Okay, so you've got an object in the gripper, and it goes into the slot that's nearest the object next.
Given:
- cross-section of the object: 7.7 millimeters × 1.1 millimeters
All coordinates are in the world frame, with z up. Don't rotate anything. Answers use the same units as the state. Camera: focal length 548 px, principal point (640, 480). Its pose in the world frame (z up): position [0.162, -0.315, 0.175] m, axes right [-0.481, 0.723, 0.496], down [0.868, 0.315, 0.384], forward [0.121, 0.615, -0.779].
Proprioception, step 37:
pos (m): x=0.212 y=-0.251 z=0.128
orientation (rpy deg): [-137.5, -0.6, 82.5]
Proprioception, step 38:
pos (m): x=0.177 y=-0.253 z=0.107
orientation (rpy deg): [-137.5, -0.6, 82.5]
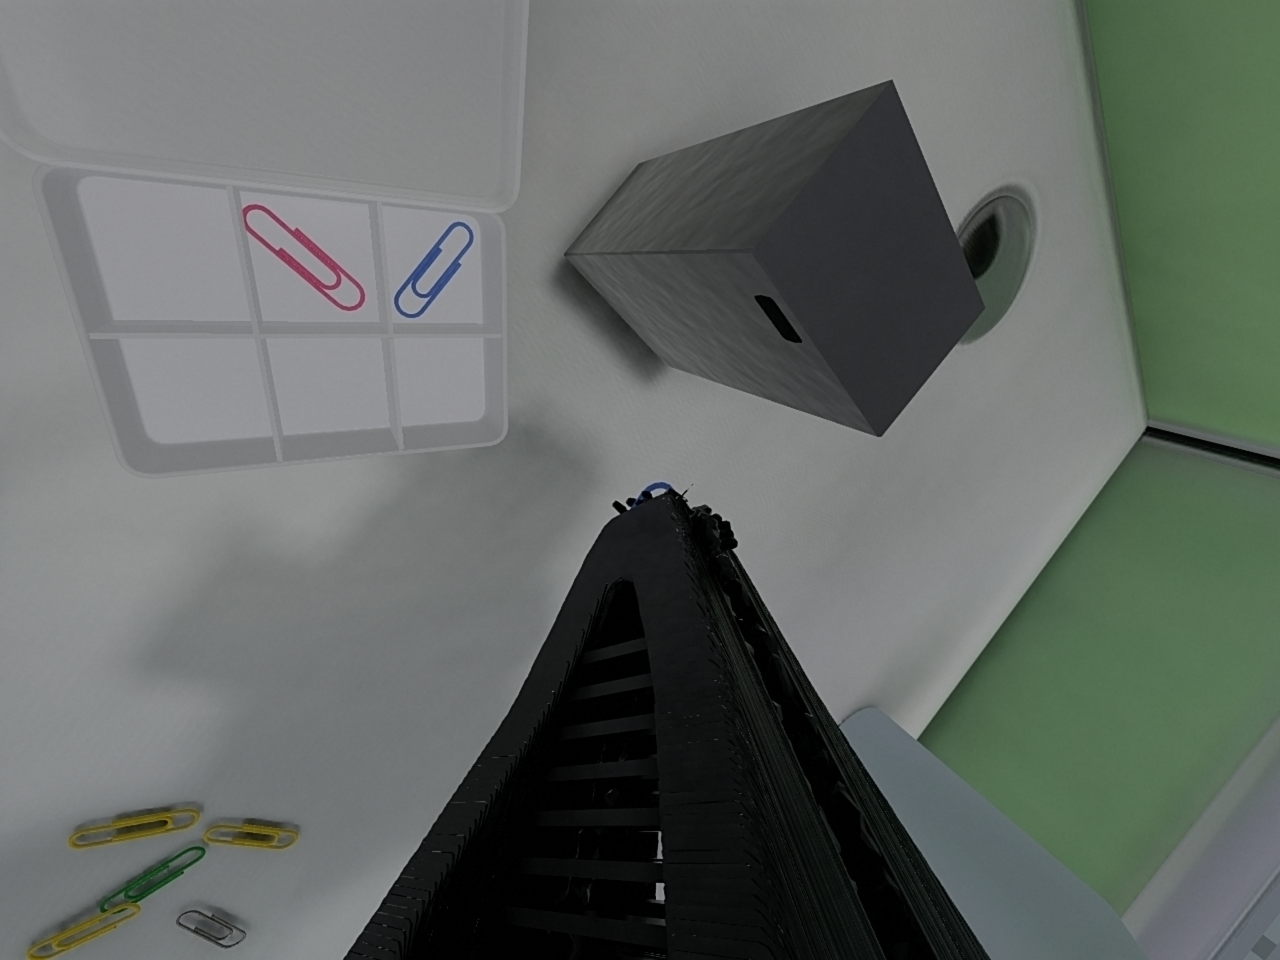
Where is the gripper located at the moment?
x=0.177 y=-0.253 z=0.107

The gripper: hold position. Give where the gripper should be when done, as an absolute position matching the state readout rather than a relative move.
x=0.177 y=-0.253 z=0.107

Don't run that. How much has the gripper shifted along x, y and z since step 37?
x=-0.035 y=-0.002 z=-0.021
